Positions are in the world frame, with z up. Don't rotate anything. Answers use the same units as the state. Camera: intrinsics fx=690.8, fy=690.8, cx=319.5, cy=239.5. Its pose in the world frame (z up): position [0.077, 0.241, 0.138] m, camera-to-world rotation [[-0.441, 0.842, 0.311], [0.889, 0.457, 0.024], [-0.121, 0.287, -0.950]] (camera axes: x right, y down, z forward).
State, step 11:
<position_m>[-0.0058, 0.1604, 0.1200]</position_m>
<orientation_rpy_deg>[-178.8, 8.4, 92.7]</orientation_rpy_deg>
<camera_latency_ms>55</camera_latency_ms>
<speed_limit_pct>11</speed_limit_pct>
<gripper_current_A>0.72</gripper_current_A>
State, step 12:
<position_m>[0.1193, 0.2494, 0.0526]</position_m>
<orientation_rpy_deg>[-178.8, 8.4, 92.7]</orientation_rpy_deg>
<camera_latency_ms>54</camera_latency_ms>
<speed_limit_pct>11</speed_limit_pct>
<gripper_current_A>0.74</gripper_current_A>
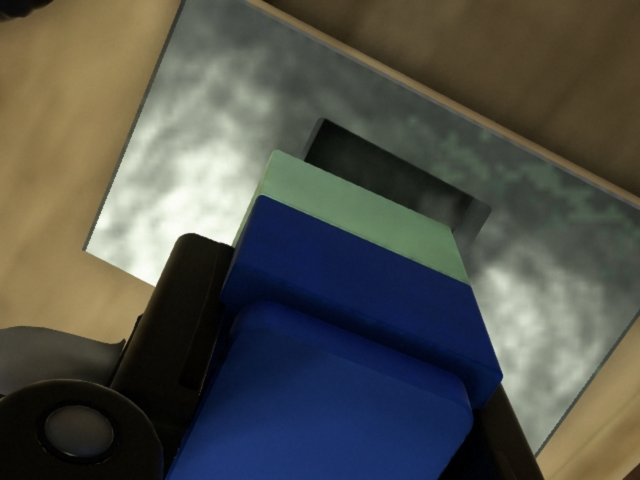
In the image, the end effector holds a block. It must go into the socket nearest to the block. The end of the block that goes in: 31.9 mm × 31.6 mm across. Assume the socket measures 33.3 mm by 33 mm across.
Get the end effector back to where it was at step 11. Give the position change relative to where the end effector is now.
[-0.1251, -0.0890, 0.0674]
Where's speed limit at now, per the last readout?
11%
